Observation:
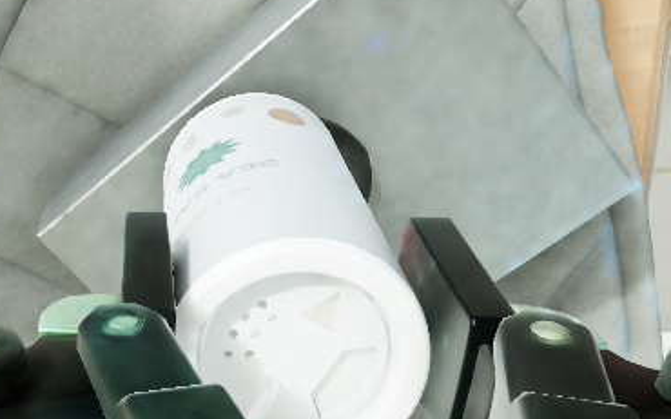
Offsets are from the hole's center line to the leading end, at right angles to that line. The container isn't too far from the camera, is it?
No, it isn't.

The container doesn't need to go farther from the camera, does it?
Yes, it does.

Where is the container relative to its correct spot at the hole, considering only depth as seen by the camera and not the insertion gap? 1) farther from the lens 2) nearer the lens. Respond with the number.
2

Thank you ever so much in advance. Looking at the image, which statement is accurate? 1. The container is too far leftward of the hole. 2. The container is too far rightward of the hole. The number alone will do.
1

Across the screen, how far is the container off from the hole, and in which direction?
6.6 mm to the left
